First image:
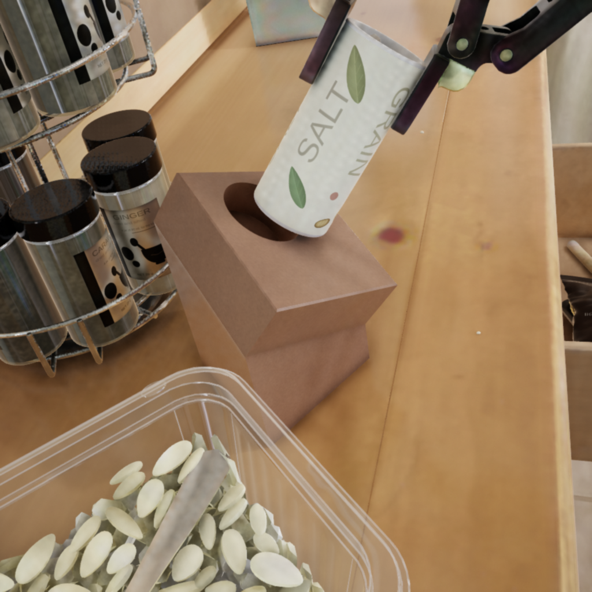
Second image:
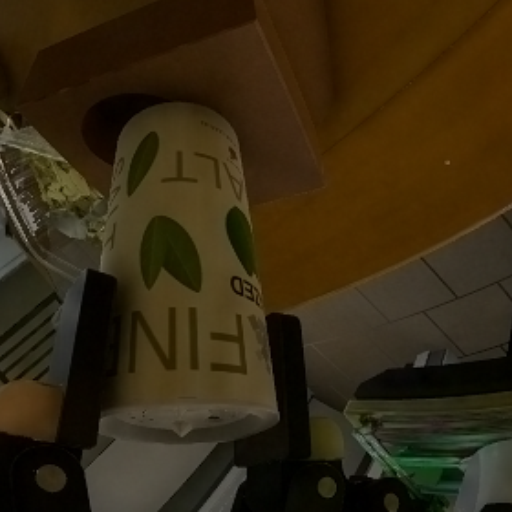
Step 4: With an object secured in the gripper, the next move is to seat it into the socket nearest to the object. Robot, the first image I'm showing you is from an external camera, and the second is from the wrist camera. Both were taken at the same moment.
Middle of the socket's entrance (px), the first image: (262, 211)
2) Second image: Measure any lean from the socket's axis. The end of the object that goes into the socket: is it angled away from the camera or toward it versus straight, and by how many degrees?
Away from the camera, 9°
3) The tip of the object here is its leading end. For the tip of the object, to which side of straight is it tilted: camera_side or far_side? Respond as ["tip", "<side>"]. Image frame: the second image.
["tip", "far_side"]
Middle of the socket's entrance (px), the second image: (140, 137)
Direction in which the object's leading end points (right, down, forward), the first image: [-0.47, 0.76, 0.45]
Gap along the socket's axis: 0.32 cm
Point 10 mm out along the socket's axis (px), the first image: (271, 195)
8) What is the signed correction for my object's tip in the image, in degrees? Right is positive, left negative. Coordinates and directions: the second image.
2°
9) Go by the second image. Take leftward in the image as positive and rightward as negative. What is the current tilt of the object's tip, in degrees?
2°
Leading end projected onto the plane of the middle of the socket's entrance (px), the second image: (178, 140)
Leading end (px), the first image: (289, 214)
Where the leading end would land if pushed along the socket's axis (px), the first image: (286, 218)
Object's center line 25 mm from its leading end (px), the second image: (178, 202)
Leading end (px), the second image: (177, 147)
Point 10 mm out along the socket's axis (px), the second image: (137, 160)
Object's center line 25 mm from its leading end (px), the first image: (313, 171)
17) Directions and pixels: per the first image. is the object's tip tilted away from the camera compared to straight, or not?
no
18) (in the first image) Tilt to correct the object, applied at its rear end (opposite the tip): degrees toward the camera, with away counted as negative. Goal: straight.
9°
